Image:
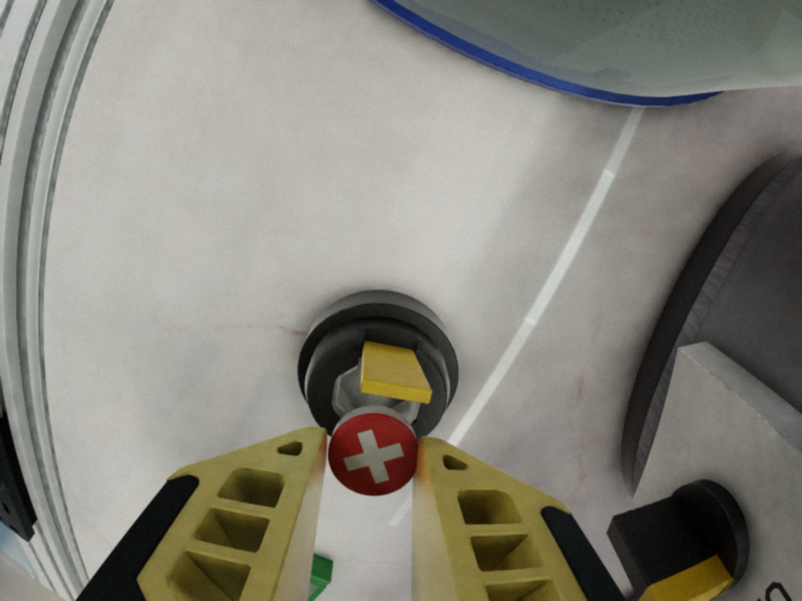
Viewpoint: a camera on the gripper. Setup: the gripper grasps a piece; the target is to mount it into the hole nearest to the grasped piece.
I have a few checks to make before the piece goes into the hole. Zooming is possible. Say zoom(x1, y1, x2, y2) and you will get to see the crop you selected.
zoom(280, 280, 500, 500)
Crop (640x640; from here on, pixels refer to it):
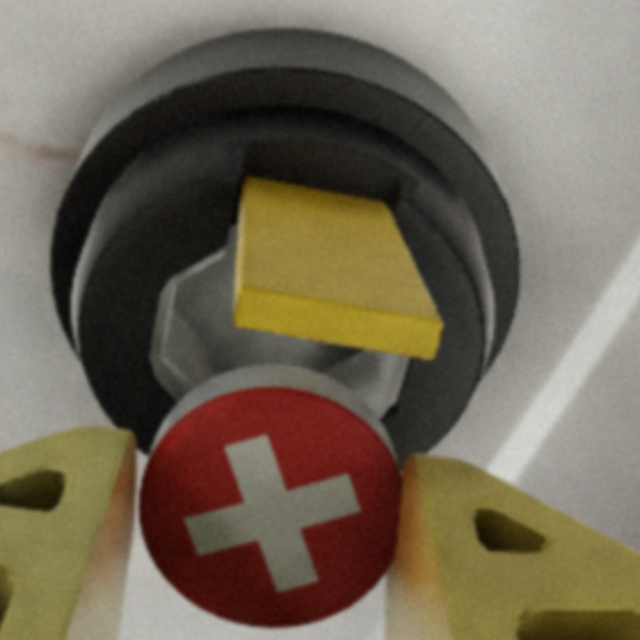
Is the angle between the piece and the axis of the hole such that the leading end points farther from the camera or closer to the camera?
Farther
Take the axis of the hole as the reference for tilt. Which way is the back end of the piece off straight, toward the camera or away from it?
Toward the camera, by 20°.
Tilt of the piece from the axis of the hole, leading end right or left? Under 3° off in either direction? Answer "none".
none
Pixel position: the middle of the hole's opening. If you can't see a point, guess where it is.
(278, 366)
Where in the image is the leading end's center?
(272, 480)
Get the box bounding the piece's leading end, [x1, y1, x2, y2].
[148, 363, 397, 589]
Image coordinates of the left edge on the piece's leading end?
(148, 473)
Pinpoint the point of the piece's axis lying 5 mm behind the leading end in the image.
(272, 501)
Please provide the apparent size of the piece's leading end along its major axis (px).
249 px
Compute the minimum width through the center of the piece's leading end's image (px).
225 px
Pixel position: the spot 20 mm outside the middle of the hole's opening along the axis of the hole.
(272, 497)
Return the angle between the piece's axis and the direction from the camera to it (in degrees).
22°
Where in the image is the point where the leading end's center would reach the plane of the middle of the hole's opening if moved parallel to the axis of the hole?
(278, 366)
